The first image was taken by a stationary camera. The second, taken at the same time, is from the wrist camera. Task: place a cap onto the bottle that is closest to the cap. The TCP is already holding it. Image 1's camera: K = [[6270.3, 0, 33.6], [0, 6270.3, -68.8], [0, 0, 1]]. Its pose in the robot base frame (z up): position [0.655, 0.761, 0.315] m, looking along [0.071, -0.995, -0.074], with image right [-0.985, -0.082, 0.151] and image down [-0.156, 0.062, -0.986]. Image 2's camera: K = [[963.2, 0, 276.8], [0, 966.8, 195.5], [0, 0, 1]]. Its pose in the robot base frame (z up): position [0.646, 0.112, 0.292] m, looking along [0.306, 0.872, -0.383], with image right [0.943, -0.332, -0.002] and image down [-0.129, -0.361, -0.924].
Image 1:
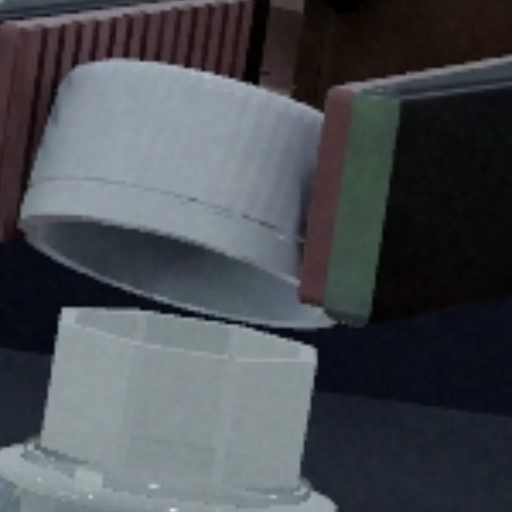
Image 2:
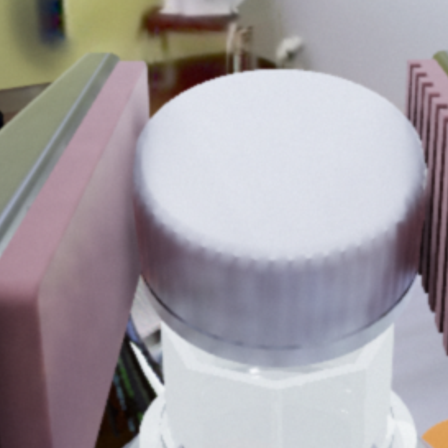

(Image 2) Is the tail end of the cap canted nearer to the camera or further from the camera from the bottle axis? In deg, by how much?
20° nearer

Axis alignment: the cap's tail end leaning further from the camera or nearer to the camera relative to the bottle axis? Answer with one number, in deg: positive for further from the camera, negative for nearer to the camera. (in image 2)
-20

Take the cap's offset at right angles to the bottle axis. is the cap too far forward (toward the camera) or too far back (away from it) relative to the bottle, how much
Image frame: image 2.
too far back, 4.2 mm

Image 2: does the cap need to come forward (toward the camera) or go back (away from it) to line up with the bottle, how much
forward, 4.2 mm

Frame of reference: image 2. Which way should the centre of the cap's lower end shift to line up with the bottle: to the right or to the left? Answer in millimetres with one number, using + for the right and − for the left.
-0.2
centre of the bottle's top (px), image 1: (188, 335)
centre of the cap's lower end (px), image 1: (178, 271)
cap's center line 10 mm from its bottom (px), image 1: (209, 167)
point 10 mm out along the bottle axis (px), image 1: (205, 226)
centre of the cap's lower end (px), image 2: (278, 255)
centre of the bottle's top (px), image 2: (277, 323)
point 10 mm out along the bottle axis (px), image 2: (277, 239)
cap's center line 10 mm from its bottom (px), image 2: (279, 187)
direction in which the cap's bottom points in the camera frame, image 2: [0.00, 0.73, 0.68]
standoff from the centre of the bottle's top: 6.0 mm
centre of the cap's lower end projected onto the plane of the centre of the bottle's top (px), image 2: (279, 304)
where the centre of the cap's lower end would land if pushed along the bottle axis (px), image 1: (168, 337)
